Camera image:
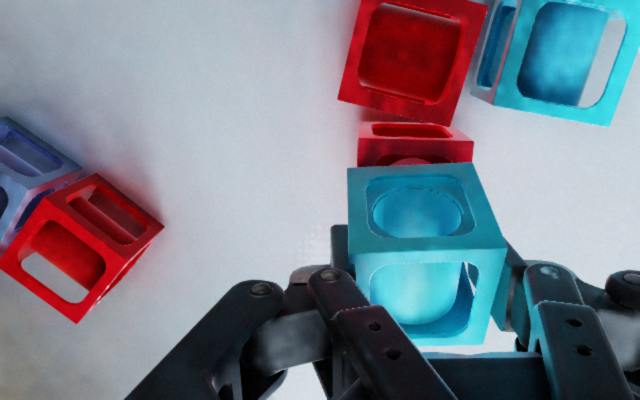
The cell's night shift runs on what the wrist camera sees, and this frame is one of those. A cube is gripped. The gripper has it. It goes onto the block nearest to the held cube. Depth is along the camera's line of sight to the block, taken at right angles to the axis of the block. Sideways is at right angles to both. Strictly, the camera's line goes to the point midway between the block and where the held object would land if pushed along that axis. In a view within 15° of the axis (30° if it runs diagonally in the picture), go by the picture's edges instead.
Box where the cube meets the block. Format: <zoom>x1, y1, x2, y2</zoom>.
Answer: <zoom>270, 60, 570, 360</zoom>
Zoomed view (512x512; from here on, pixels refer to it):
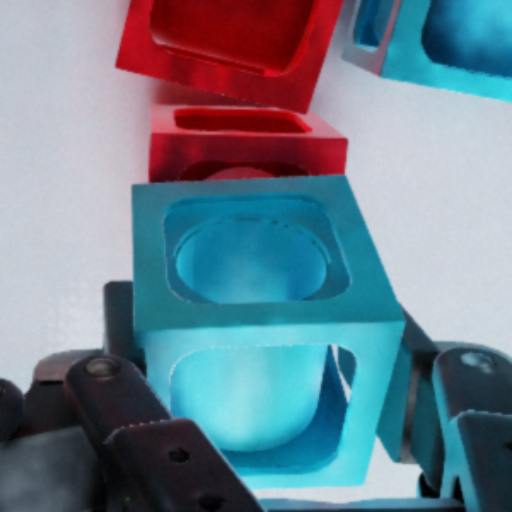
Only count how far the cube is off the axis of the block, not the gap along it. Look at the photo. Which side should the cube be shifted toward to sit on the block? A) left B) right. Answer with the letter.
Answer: B
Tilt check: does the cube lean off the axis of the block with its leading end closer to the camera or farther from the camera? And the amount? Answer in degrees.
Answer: 19.5 degrees closer
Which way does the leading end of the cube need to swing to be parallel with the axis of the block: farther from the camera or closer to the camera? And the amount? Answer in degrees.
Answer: 19.5 degrees farther
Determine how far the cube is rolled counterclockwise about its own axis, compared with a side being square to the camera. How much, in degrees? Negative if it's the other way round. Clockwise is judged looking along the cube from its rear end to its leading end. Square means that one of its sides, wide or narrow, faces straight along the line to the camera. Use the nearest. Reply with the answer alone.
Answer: -13.2
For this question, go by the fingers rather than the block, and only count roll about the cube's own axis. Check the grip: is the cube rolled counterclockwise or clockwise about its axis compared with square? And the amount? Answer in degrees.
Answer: 1.7 degrees counterclockwise
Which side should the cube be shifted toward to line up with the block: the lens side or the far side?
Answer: the lens side
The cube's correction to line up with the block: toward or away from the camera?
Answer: Toward
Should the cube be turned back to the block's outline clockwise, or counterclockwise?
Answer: clockwise
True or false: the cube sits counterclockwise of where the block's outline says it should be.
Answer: True.
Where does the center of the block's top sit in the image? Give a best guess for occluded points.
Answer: [243, 229]
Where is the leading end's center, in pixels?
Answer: [232, 261]
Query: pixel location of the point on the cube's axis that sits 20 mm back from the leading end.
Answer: [246, 322]
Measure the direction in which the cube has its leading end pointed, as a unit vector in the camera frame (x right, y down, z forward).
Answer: [0.00, -0.60, 0.80]
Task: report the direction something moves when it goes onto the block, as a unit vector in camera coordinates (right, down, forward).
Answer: [0.07, -0.31, 0.95]
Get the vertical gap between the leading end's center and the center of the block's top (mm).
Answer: 11
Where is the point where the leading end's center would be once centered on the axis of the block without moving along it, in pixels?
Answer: [249, 244]
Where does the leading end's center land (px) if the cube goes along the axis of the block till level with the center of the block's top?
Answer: [227, 246]
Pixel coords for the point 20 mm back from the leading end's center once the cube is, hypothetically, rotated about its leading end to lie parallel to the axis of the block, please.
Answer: [241, 294]
